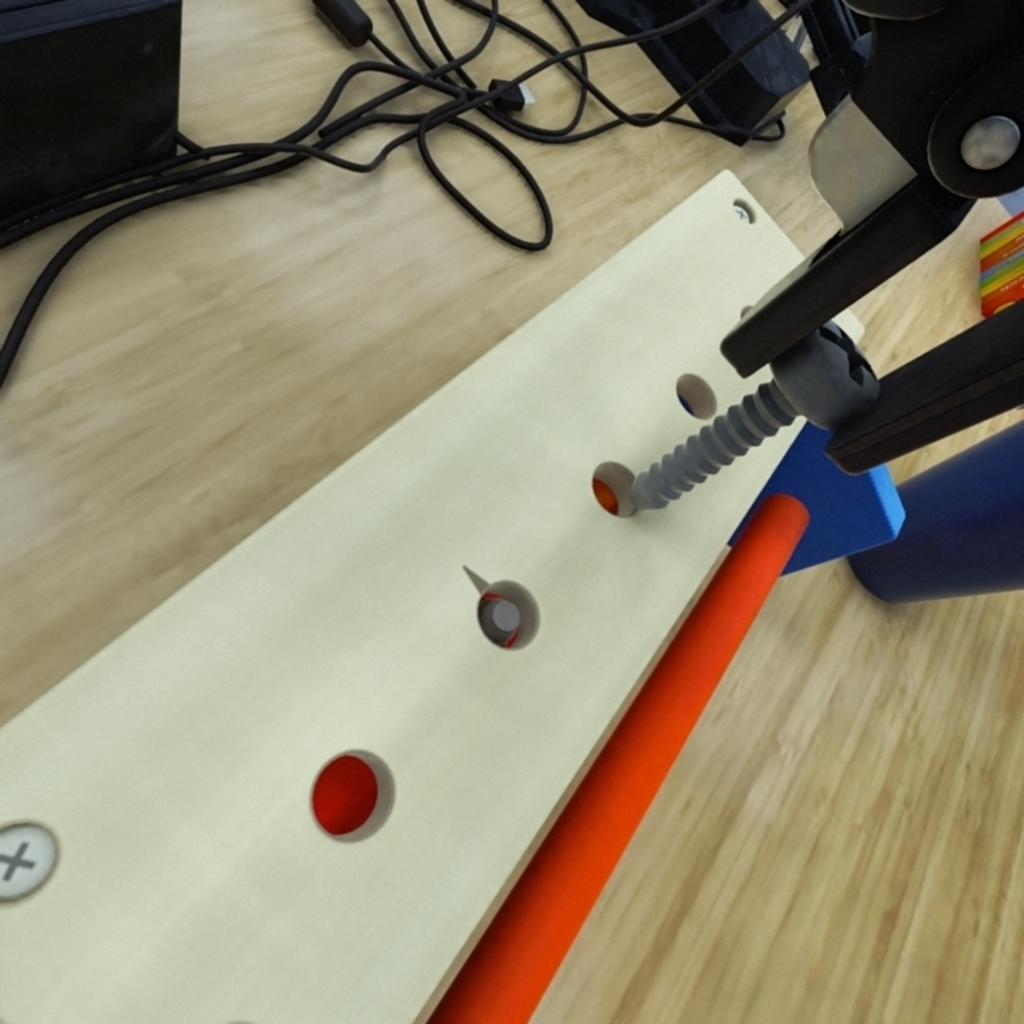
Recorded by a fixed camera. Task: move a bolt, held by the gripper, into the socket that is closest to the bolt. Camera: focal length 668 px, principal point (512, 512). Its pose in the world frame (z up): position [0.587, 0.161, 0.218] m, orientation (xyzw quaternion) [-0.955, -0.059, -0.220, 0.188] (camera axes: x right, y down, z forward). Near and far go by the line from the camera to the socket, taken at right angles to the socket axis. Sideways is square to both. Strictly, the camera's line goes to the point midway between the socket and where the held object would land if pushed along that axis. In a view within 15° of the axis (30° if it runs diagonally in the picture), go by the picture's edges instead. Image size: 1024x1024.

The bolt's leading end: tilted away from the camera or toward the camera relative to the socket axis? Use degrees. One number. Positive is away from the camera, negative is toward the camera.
-13
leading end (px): (638, 500)
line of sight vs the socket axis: 42°
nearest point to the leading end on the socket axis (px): (624, 484)

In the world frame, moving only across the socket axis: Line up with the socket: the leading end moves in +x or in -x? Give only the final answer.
-x

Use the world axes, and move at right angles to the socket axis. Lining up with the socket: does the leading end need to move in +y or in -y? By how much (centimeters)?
0.29 cm +y

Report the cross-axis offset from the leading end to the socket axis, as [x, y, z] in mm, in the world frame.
[-3.5, 2.9, 0.0]

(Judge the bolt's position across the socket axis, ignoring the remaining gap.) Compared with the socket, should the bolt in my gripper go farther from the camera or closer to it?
It should go closer to the camera.

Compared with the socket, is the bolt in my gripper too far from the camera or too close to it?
It's too far from the camera.
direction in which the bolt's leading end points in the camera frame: [-0.56, 0.47, 0.68]
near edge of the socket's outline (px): (598, 499)

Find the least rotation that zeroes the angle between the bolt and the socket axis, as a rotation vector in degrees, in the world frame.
[11, -8, 0]
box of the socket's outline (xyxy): [593, 463, 640, 515]
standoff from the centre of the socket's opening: 0.27 cm
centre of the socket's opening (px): (617, 489)

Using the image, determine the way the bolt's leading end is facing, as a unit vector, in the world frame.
[-0.14, -0.19, -0.97]
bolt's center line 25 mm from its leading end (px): (729, 436)
